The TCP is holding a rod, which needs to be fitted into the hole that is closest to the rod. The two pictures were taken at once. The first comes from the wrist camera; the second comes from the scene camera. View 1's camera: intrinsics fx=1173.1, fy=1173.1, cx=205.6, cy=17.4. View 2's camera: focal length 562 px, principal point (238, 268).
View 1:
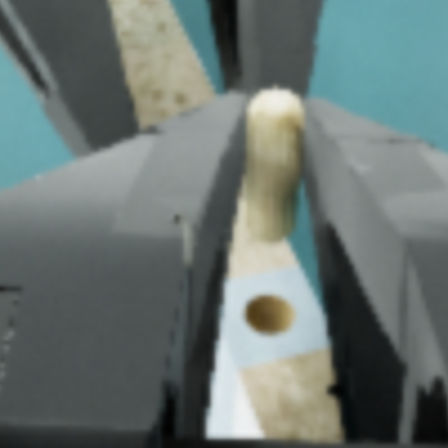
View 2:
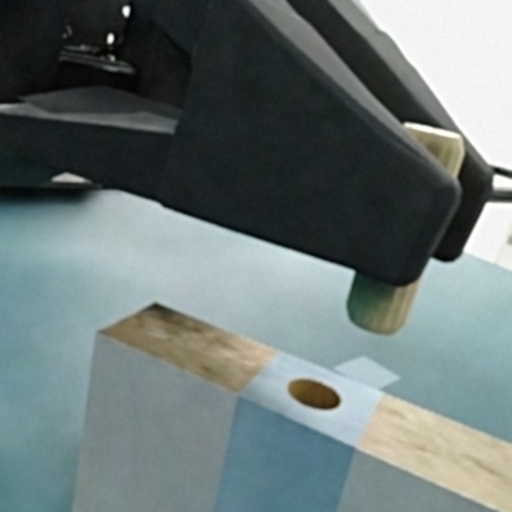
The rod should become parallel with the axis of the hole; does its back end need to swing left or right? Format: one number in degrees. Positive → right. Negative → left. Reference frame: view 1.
0
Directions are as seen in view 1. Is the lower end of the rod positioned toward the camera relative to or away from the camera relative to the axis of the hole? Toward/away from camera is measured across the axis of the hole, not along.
Away
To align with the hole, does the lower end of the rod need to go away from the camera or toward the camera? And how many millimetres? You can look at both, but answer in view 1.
5 mm toward
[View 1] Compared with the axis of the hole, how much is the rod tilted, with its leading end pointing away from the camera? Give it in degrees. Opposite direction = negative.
1
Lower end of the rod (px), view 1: (269, 228)
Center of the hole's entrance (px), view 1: (269, 314)
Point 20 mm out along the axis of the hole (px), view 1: (273, 221)
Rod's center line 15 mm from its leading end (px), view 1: (274, 155)
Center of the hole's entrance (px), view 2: (314, 393)
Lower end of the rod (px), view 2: (372, 323)
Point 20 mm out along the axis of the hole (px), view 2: (353, 264)
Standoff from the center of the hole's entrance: 14 mm
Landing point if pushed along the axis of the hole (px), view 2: (343, 411)
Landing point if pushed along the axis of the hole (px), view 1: (266, 290)
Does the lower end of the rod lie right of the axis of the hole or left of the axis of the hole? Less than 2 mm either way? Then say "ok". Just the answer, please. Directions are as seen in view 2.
Right
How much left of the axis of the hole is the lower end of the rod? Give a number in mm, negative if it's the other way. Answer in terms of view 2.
-4
